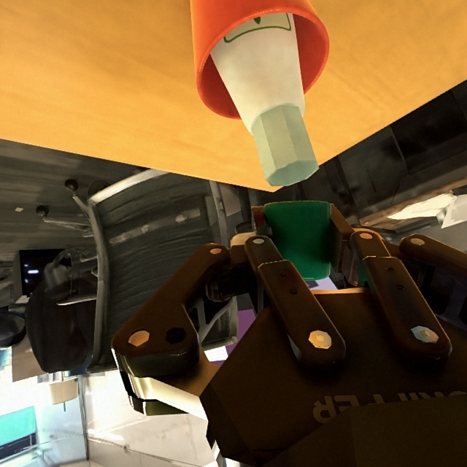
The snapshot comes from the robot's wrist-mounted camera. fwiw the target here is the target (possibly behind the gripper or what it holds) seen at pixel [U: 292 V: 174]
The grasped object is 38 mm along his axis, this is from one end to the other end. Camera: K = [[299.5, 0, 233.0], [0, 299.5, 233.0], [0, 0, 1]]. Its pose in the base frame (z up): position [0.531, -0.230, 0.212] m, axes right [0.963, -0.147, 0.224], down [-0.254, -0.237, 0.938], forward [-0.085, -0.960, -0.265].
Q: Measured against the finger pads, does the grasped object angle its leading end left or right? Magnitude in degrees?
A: 2 degrees right

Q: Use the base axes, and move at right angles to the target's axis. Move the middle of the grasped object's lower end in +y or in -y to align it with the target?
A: +y

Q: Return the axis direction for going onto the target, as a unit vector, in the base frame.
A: [0.00, 0.00, -1.00]

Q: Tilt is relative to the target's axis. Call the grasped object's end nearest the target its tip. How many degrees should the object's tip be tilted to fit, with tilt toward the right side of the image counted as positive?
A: -16°

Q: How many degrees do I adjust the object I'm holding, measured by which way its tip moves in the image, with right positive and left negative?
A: -16°

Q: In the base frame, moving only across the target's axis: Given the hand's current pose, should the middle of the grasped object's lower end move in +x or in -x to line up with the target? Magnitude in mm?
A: 2.0 mm +x

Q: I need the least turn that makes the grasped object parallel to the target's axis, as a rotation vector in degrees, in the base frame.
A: [-16, 14, 0]

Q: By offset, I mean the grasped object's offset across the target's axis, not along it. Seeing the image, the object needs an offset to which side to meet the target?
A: The right

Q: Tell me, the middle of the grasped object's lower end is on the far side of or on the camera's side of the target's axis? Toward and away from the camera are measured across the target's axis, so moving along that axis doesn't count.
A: far side

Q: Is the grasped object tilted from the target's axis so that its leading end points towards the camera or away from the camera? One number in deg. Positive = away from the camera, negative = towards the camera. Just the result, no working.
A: -14

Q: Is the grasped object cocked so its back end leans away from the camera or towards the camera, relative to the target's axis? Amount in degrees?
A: 14 degrees away
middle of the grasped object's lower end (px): (296, 203)
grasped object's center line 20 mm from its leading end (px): (296, 241)
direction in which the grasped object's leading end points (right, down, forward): [-0.02, -1.00, -0.03]
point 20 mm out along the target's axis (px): (303, 209)
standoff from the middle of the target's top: 15.0 mm
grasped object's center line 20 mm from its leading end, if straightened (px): (307, 239)
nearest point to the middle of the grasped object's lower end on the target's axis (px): (300, 200)
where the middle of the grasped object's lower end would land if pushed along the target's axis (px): (288, 178)
